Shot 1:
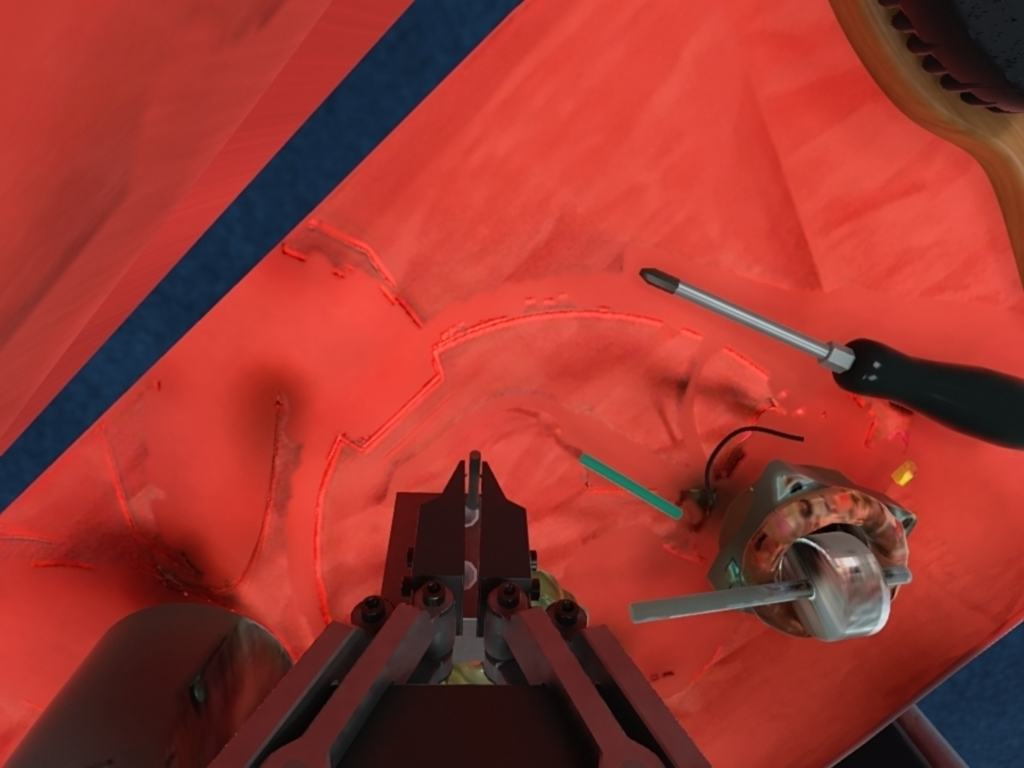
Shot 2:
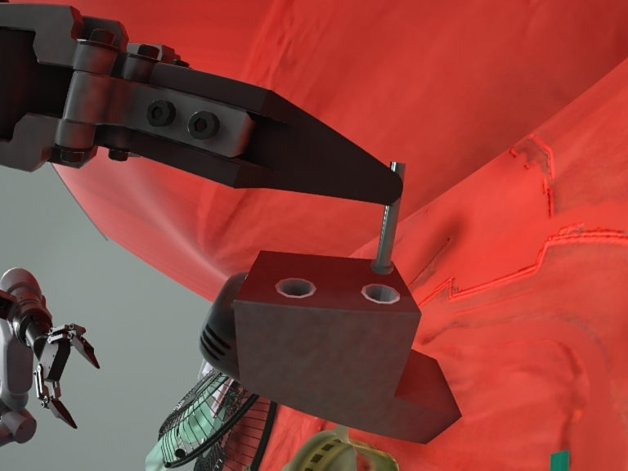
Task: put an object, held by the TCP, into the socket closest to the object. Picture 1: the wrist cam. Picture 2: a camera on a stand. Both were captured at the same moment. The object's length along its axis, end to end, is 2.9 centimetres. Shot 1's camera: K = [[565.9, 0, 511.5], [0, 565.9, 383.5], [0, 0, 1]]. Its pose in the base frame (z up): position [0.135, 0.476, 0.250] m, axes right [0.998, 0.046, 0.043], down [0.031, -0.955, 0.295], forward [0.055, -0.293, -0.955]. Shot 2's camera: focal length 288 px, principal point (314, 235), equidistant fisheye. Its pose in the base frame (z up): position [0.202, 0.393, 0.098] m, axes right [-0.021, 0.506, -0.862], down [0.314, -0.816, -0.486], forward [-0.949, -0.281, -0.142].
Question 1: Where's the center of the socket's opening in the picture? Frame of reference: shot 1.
(463, 514)
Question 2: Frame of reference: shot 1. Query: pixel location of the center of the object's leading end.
(472, 505)
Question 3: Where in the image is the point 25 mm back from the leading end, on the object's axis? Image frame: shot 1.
(474, 461)
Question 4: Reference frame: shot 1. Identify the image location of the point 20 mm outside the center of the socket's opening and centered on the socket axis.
(463, 481)
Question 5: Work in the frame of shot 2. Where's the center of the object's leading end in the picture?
(381, 271)
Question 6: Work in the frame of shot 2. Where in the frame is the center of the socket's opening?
(380, 293)
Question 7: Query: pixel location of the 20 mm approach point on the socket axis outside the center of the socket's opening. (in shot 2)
(393, 227)
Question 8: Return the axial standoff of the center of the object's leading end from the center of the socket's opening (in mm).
8.5 mm
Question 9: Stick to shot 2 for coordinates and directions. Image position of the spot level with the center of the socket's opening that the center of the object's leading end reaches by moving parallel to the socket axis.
(375, 299)
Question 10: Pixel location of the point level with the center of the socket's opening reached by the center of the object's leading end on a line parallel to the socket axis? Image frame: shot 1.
(472, 519)
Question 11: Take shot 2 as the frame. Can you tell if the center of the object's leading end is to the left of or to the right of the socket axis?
left
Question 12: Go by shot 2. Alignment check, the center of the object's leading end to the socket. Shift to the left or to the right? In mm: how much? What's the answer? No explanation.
right, 1.0 mm
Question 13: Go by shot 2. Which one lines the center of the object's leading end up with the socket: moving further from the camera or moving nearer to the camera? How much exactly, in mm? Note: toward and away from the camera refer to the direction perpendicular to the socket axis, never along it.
further, 4.0 mm
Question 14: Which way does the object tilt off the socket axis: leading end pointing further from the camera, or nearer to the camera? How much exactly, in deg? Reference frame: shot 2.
further, 0.6°
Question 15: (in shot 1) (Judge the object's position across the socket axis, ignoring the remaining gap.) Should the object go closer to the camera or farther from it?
Farther
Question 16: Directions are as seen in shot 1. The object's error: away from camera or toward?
Toward the camera.
